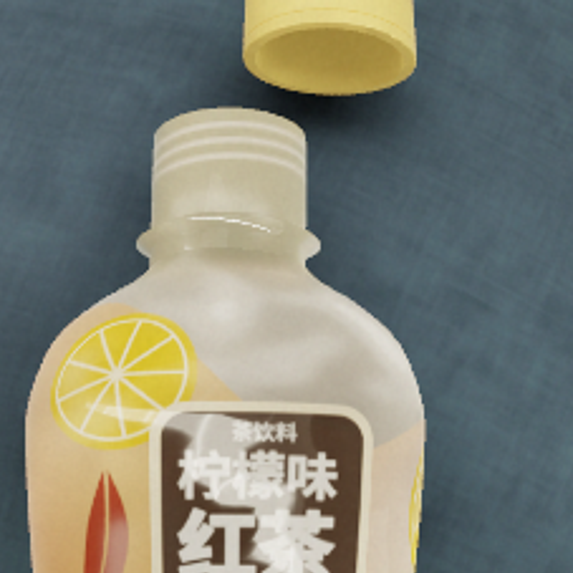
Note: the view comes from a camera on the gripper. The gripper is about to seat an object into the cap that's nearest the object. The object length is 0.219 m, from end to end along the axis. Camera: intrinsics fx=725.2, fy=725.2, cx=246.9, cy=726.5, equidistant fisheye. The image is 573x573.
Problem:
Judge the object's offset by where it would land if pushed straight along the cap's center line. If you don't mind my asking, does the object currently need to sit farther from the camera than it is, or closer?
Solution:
farther

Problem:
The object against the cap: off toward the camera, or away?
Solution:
toward the camera

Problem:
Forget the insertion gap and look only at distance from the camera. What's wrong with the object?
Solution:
Too close to the camera.

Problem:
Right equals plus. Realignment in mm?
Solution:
17.3 mm

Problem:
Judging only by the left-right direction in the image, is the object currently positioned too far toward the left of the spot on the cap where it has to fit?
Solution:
Yes

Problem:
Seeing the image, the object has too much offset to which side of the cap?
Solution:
The left

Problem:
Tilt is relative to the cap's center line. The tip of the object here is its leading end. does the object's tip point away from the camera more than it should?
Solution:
yes
